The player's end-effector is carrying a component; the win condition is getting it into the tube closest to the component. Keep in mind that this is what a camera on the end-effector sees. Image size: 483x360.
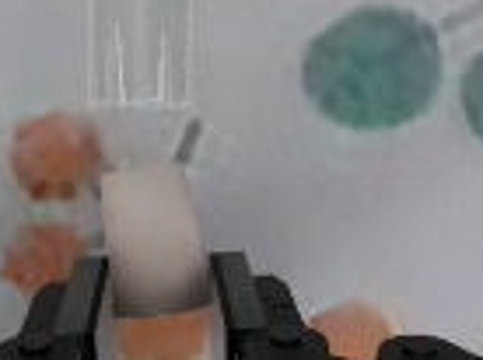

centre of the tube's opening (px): (140, 106)
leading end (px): (141, 169)
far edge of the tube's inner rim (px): (140, 109)
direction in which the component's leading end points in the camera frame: [-0.16, -0.98, 0.07]
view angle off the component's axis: 87 degrees
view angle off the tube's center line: 87 degrees
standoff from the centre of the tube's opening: 11.7 mm
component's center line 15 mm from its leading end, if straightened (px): (142, 248)
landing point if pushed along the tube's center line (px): (140, 106)
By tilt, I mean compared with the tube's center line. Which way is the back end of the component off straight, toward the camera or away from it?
Toward the camera, by 4°.
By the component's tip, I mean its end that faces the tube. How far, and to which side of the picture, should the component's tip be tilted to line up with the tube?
8° to the right
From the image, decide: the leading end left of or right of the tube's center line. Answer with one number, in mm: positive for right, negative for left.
-0.1
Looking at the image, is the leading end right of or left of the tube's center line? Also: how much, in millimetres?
left, 0.1 mm
